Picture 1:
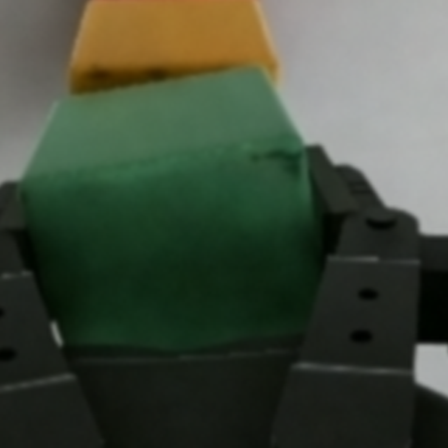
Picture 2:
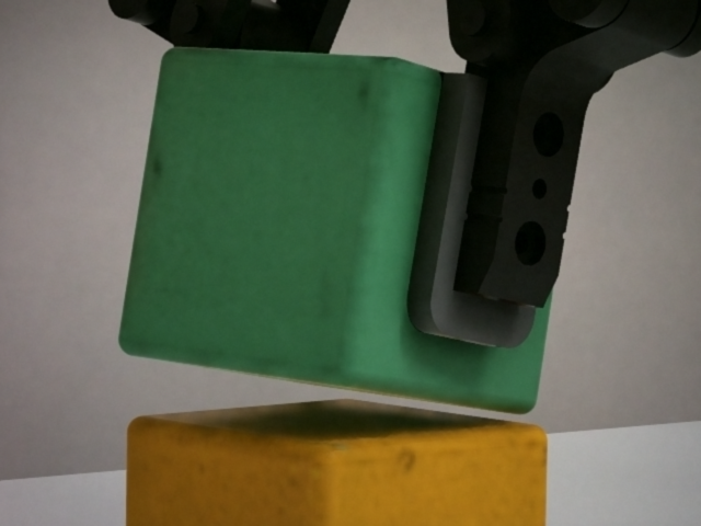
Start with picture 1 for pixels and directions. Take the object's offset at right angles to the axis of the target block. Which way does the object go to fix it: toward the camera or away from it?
Toward the camera, 2.2 mm.

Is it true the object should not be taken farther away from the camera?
Yes

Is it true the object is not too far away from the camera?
No

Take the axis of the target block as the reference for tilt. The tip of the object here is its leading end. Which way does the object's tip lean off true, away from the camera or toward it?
Away

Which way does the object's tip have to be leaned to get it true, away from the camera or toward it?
Toward

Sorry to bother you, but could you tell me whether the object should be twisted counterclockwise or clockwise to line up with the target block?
Clockwise

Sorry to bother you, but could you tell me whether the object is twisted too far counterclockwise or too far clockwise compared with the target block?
Counterclockwise

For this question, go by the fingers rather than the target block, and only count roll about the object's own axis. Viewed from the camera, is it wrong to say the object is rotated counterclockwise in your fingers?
No

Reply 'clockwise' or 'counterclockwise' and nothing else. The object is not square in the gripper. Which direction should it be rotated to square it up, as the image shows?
clockwise
